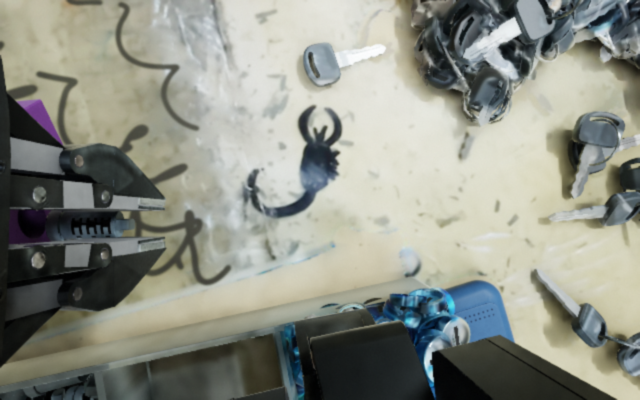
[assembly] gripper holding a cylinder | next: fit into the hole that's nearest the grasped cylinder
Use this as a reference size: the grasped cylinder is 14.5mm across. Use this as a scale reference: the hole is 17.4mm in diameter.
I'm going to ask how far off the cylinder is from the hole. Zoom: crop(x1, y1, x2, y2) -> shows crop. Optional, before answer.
crop(0, 140, 180, 320)
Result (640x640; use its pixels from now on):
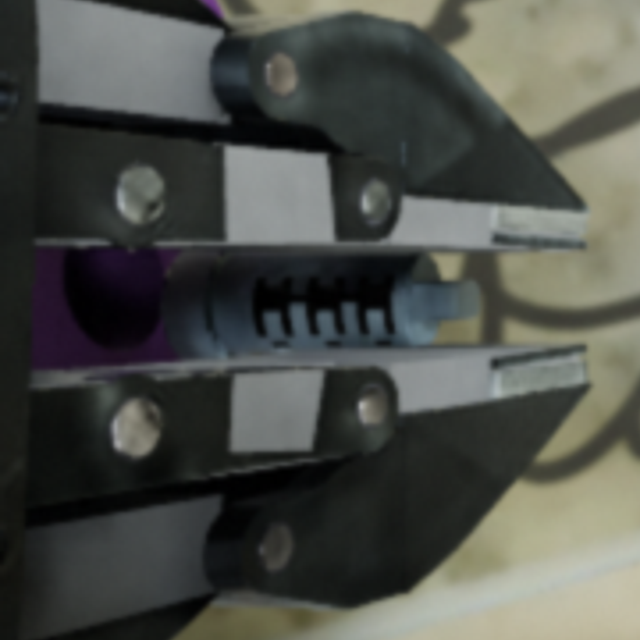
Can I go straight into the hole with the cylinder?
Not yet. Swing the cylinder's tail end 7° up in the image and 5° closer to the camera, pivoting on its leading end. Shift the cylinder 4 mm up in the image and 4 mm farther from the camera. Then slide it straight in.
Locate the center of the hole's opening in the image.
(116, 281)
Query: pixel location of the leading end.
(194, 303)
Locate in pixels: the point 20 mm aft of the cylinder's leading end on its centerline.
(373, 301)
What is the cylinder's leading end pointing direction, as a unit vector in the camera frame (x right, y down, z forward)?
[-0.99, 0.00, -0.17]
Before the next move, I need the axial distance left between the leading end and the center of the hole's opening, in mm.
11
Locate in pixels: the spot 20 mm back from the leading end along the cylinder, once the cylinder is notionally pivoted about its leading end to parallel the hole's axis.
(365, 283)
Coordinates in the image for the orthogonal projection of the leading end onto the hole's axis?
(212, 270)
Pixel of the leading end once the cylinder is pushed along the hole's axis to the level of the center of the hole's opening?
(96, 315)
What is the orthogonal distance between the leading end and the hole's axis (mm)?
6
